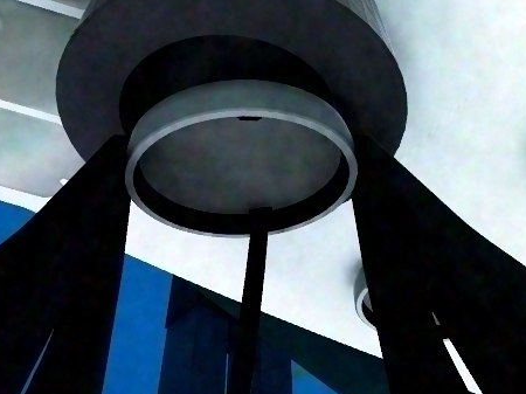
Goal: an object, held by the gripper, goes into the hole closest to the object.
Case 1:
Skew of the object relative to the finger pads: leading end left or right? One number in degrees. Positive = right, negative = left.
-2
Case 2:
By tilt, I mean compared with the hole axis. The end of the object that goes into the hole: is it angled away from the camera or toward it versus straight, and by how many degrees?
Toward the camera, 7°
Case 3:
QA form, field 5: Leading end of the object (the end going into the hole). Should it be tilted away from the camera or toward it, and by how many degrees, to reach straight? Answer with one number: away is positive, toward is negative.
7°
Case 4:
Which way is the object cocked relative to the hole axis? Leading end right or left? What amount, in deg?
6° left
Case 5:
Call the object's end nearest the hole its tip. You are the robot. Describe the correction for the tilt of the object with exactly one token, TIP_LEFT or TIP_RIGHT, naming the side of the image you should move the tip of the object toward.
TIP_RIGHT
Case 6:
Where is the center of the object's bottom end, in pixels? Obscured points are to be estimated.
(238, 144)
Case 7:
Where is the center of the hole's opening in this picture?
(226, 122)
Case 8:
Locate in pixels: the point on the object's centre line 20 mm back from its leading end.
(244, 238)
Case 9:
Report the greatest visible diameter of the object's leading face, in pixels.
212
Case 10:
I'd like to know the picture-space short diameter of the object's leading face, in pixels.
125
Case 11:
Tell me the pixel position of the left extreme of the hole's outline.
(118, 112)
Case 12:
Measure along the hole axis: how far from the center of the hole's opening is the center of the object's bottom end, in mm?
6 mm
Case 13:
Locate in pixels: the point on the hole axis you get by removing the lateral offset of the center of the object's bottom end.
(224, 143)
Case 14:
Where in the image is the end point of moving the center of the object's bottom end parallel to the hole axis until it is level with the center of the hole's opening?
(239, 123)
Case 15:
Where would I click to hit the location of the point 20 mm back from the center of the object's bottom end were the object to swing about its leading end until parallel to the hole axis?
(234, 231)
